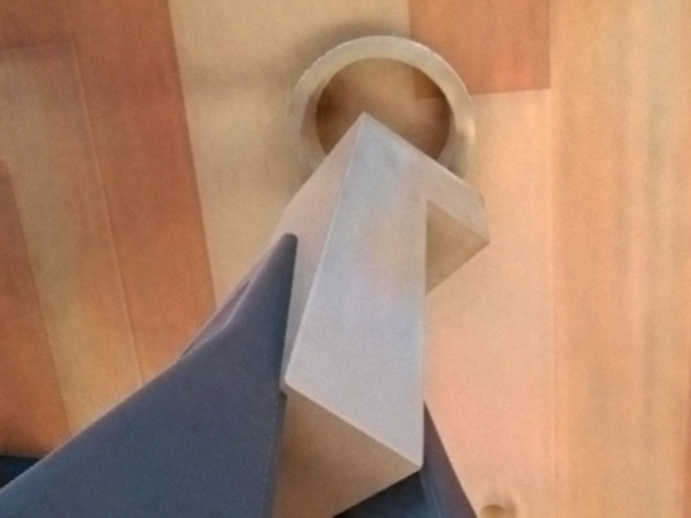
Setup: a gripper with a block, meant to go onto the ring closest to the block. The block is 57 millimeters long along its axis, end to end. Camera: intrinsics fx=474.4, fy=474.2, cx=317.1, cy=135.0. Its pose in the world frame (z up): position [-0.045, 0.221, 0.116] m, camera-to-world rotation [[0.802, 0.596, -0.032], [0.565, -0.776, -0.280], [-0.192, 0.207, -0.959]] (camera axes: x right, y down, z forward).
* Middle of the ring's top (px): (376, 135)
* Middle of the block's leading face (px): (379, 200)
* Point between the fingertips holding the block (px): (315, 299)
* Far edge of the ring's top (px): (354, 221)
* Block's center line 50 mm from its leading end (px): (338, 447)
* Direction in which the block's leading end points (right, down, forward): [0.21, -0.45, 0.87]
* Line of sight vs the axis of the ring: 13 deg
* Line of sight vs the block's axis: 35 deg
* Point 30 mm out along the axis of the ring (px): (362, 175)
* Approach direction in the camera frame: [0.19, -0.21, 0.96]
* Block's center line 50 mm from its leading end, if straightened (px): (347, 359)
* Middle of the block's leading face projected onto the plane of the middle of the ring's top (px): (380, 192)
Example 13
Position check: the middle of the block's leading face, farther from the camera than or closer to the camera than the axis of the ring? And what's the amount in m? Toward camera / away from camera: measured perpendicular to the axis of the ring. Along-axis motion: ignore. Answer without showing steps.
Farther, 0.012 m
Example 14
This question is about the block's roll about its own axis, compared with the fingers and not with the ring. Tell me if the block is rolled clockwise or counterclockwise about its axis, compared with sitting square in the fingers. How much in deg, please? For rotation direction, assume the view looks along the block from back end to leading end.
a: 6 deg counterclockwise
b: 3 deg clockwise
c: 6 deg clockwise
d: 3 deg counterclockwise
a
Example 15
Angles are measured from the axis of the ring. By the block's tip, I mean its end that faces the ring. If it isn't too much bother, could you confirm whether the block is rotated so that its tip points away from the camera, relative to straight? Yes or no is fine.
No
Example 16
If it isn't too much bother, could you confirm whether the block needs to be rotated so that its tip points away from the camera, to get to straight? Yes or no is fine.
Yes
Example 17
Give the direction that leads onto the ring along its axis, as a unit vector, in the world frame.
[0.00, 0.00, -1.00]
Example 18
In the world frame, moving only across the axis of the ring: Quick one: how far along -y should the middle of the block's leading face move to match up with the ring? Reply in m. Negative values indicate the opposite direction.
-0.010
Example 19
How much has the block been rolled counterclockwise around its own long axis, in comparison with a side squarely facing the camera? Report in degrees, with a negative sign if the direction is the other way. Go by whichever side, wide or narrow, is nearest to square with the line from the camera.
-29
